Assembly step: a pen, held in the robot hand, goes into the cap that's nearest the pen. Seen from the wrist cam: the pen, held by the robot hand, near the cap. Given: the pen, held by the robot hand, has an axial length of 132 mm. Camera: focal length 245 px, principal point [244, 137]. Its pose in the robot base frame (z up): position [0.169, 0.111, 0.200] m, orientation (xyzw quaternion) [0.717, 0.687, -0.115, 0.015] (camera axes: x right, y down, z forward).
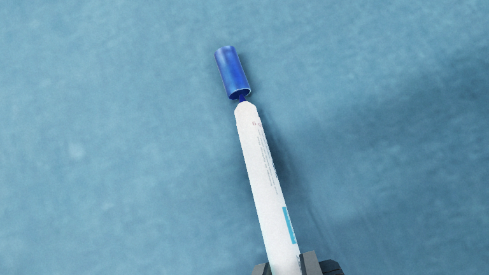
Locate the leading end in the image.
[241, 95]
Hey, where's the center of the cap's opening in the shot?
[239, 94]
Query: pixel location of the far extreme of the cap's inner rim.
[240, 98]
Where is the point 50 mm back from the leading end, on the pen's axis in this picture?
[261, 169]
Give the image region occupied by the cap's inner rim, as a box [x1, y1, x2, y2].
[229, 88, 250, 99]
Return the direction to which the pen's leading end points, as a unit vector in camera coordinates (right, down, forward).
[-0.21, -0.85, 0.49]
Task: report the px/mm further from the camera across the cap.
0.6
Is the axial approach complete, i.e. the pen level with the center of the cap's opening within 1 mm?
Yes
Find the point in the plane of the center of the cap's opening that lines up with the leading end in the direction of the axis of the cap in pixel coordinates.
[240, 94]
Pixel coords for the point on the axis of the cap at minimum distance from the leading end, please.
[240, 95]
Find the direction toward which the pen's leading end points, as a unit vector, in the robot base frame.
[-0.92, -0.25, -0.32]
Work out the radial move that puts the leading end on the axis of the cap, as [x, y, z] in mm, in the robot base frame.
[0.2, -0.7, 0.0]
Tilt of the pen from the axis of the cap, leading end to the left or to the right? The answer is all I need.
Right
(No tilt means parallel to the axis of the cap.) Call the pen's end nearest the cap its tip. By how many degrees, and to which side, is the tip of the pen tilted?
4° to the right
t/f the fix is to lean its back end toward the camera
false
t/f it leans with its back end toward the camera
true
